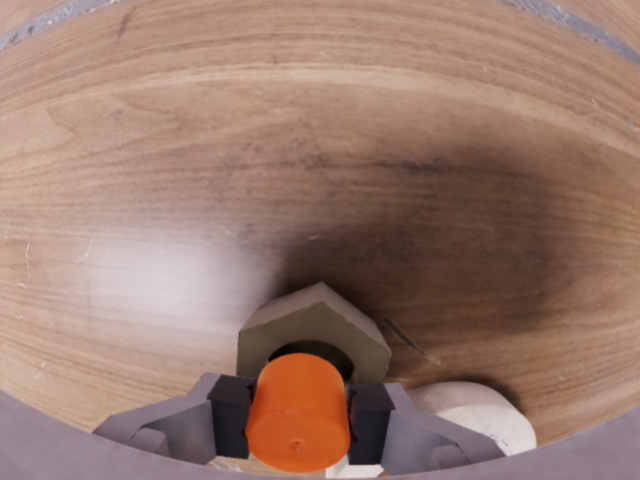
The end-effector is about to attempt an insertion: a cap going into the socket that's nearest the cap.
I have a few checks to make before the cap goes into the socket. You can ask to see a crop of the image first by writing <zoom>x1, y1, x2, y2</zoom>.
<zoom>160, 260, 380, 480</zoom>
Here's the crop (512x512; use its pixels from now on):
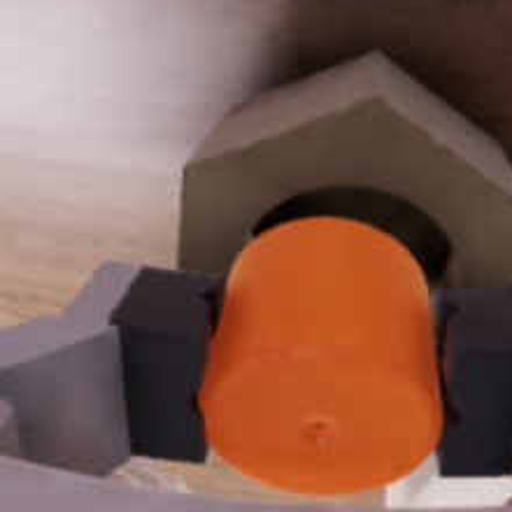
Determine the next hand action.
Swing the cap's tail end 8 deg closer to the camera, pivoting on its leading end. Move the cap 3 mm right and 2 mm farther from the camera. Then guide it straight in.
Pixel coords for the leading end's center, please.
(327,299)
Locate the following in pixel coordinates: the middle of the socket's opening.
(347,287)
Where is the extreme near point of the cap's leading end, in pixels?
(335,217)
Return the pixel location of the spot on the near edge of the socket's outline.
(358,185)
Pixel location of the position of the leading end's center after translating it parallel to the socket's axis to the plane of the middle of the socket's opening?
(330,273)
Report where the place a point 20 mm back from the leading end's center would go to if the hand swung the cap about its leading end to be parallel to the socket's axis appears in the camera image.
(316,384)
